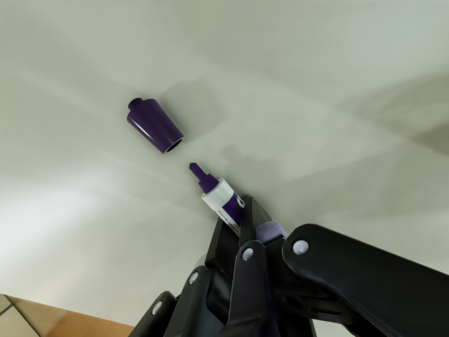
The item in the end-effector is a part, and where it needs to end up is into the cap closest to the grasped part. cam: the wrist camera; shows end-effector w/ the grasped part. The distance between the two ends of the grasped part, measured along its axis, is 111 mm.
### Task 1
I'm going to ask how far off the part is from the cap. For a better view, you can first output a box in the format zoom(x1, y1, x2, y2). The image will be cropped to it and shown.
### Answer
zoom(140, 120, 240, 220)
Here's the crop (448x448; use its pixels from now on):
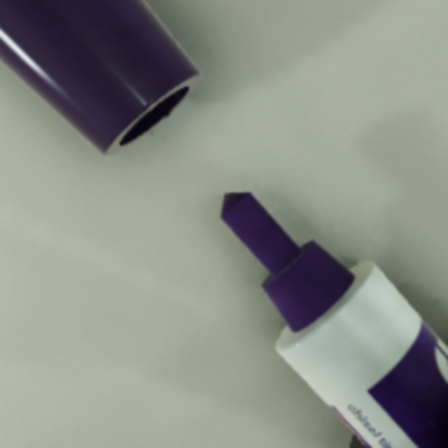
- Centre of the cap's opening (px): [155, 116]
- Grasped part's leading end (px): [224, 193]
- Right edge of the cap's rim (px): [189, 86]
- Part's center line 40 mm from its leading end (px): [424, 415]
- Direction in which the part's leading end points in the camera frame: [-0.64, -0.75, -0.16]
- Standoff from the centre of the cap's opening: 12.8 mm
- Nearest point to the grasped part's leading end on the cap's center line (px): [225, 192]
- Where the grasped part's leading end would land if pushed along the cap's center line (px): [152, 115]
